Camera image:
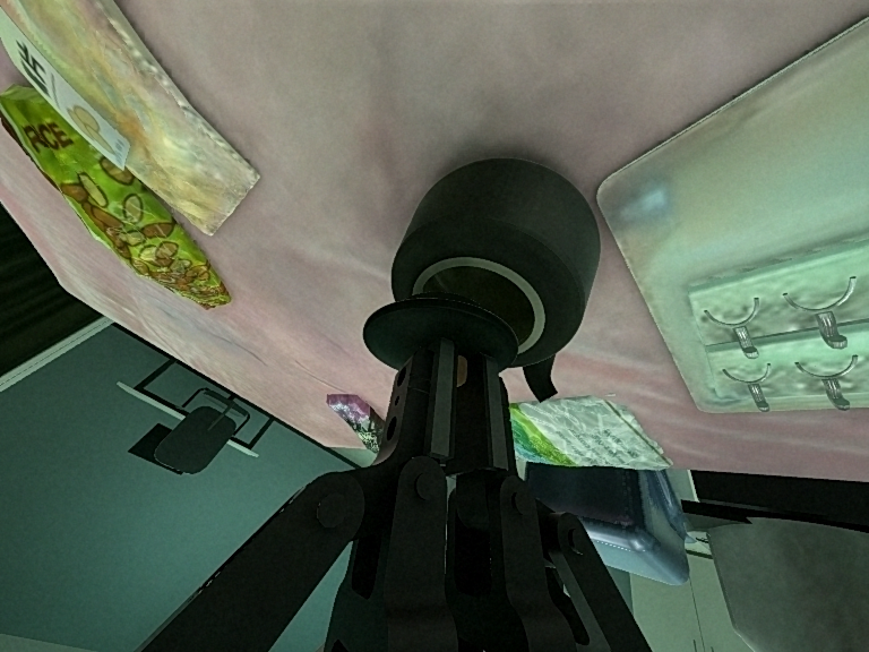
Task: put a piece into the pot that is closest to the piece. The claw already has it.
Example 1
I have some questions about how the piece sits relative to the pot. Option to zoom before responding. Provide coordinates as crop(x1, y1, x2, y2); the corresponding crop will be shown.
crop(290, 120, 600, 430)
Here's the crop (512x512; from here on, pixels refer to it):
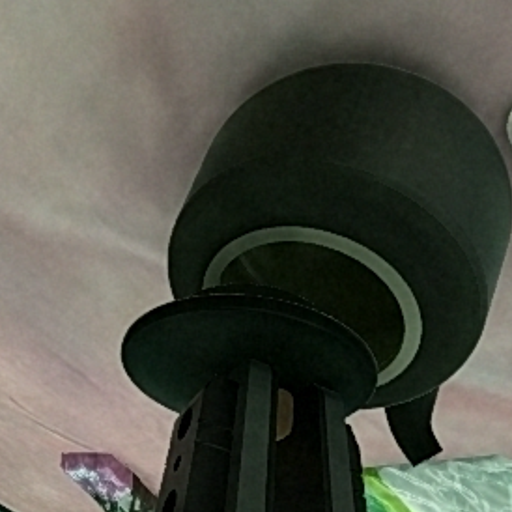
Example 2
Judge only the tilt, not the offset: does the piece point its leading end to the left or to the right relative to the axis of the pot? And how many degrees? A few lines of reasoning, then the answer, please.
Leading end at (251, 337)
10 mm back along its center line: (247, 371)
If it were straight, that would be at (237, 366)
The difference has a component of 10.7 px to the right
At about 4.14 px/mm, that's 10.7 / 4.14 = 2.6 mm
Its tail end leans asin(2.6 / 10) = 15° that way, so its leading end points to the left
Answer: left, 15°
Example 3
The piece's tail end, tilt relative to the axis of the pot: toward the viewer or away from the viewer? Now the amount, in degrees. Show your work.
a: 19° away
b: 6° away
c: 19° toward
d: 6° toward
If it were straight, the piece would be seen about 50° from end-on
It's seen about 56° from end-on
Its tail end leans 56 - 50 = 6° away from the viewer, so its leading end points toward the viewer
Answer: b
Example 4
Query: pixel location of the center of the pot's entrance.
(302, 324)
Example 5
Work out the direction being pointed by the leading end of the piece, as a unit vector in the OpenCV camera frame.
[0.12, -0.83, 0.55]
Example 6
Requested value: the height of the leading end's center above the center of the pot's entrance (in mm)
9.9 mm
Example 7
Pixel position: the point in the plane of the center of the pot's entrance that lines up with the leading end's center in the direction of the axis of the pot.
(263, 311)
